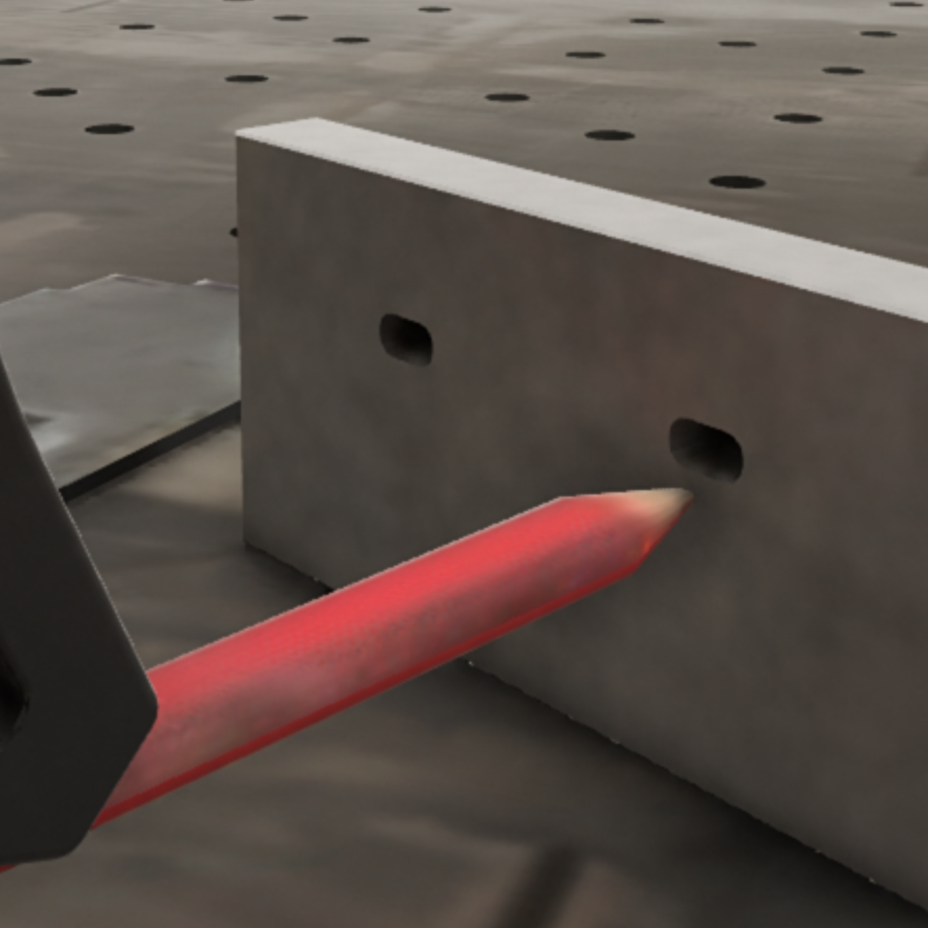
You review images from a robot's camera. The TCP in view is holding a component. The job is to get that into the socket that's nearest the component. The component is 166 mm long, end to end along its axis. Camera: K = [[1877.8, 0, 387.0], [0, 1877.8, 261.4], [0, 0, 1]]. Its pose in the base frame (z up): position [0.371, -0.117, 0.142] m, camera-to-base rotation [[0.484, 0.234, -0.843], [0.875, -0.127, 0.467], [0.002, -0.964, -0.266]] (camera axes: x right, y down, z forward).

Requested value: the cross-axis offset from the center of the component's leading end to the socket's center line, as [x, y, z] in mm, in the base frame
[0.1, 0.0, 4.6]
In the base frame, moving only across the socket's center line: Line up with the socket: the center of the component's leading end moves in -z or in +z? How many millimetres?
+z, 4.6 mm
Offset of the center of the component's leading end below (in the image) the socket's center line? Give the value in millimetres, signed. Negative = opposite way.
+3.9
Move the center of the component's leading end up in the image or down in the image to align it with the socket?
up
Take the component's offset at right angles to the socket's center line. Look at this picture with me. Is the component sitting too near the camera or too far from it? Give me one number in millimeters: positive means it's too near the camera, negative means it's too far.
-2.5 mm
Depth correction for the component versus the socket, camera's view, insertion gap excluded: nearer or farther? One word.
nearer
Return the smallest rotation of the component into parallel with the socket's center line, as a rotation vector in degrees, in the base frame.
[-2, 0, -1]
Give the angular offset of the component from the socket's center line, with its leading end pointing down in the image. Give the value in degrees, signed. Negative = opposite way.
-3
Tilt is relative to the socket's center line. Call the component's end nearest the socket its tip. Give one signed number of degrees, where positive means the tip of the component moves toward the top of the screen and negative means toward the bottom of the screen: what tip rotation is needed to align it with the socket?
-3
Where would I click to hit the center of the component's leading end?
(684, 495)
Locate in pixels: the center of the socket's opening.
(705, 450)
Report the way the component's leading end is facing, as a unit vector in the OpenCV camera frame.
[0.75, -0.21, 0.63]
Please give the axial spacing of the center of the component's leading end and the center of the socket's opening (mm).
3.0 mm
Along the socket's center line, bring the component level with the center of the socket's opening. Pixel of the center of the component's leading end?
(702, 488)
